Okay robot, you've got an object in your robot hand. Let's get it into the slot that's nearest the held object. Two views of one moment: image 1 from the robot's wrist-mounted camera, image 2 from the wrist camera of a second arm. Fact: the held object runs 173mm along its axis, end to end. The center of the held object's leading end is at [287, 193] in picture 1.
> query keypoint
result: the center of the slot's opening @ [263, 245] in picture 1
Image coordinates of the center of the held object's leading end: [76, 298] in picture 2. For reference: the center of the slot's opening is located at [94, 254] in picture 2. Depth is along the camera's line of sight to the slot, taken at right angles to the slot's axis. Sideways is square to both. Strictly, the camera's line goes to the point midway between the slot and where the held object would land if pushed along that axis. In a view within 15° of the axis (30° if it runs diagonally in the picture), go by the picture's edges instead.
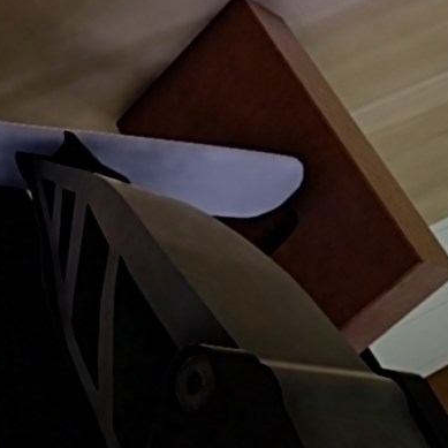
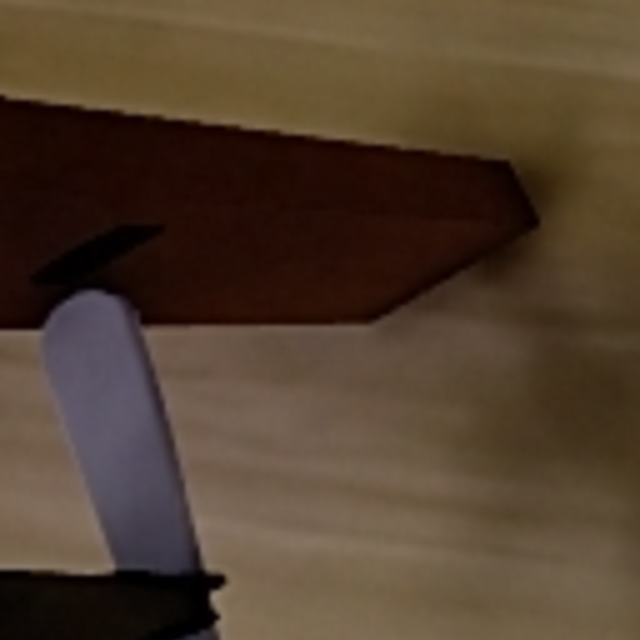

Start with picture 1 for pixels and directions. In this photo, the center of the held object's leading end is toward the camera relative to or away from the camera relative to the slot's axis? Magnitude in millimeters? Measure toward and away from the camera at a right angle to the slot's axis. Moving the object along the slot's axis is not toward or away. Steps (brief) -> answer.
Picture 1: leading end at [287, 193], slot at [263, 245]
Picture 2: leading end at [76, 298], slot at [94, 254]
Let g be the gap along the axis, d the offset away from picture 1's camera, and s the offset downward in picture 1
s ≈ -13.5 mm
In picture 1 it looks -3.1 mm out along the axis: 0.61 g + 0.79 d + 0.04 s = -3.1
In picture 2 it looks 8.4 mm out along the axis: 0.89 g - 0.03 d - 0.46 s = 8.4
Solving: g = 2.3 mm, d = -5.0 mm
Final answer: 5.0 mm toward

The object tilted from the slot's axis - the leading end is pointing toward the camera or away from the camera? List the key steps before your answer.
If it were straight, the object would be seen about 37° from end-on
It's seen about 32° from end-on
Its tail end leans 37 - 32 = 5° toward the camera, so its leading end points away from the camera
Final answer: away

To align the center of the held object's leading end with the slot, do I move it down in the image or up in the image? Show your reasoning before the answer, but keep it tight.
Leading end at [287, 193], slot at [263, 245]
Gap along the axis ≈ 2.3 mm
Pushed straight in, it lands at [293, 195]
Its miss has a component of 56.2 px up in the image
Scale that way ≈ 4.16 px/mm
Offset = 56.2 / 4.16 = 13.5 mm
Final answer: down

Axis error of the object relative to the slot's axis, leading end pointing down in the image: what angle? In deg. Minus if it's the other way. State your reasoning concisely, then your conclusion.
Leading end at [287, 193]
50 mm back along its center line: [144, 170]
If it were straight, that would be at [135, 144]
The difference has a component of 22.5 px down in the image
At about 5.39 px/mm, that's 22.5 / 5.39 = 4.2 mm
Its tail end leans asin(4.2 / 50) = 5° that way, so its leading end points up in the image
Final answer: -5
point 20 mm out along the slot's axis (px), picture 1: [209, 233]
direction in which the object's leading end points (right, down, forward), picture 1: [0.48, 0.08, 0.87]
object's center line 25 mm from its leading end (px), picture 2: [105, 401]
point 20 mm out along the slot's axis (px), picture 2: [134, 338]
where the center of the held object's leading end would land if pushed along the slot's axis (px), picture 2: [72, 288]
